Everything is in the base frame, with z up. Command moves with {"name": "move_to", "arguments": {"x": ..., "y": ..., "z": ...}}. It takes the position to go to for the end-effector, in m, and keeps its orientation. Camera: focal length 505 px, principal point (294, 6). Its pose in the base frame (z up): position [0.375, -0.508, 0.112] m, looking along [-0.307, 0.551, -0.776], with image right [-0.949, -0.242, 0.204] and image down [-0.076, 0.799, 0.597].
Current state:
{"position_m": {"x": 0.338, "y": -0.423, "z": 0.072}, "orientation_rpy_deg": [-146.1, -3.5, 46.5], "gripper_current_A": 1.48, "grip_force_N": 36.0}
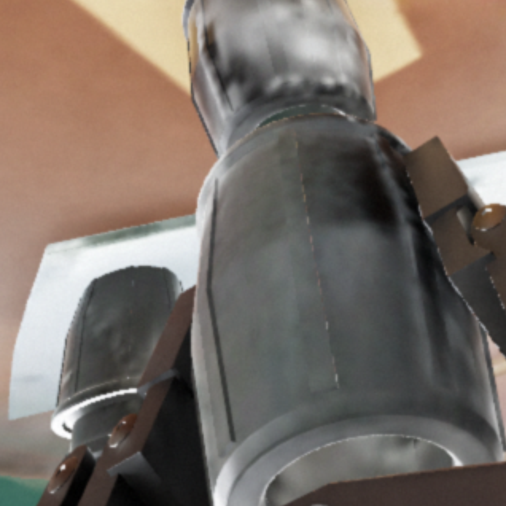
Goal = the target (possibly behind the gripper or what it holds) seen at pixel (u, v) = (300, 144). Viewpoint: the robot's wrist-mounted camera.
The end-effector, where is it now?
{"x": 0.338, "y": -0.423, "z": 0.072}

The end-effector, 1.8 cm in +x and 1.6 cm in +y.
{"name": "move_to", "arguments": {"x": 0.356, "y": -0.407, "z": 0.072}}

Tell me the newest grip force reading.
36.0 N
